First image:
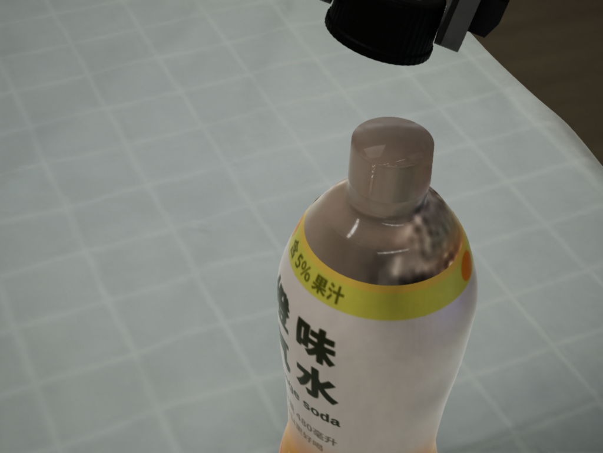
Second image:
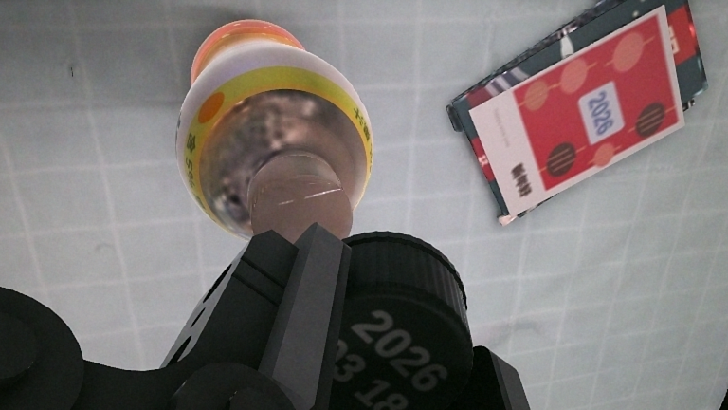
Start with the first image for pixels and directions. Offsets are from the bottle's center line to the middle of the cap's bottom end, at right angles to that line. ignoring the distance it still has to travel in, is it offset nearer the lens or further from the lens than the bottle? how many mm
nearer the lens, 5.2 mm

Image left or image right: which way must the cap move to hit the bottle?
Image right

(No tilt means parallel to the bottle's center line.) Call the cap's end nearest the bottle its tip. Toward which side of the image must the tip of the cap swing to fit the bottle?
Right

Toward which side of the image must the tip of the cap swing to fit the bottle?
Right

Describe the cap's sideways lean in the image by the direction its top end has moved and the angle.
Right, 13°

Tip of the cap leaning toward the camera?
Yes

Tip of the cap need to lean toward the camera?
No
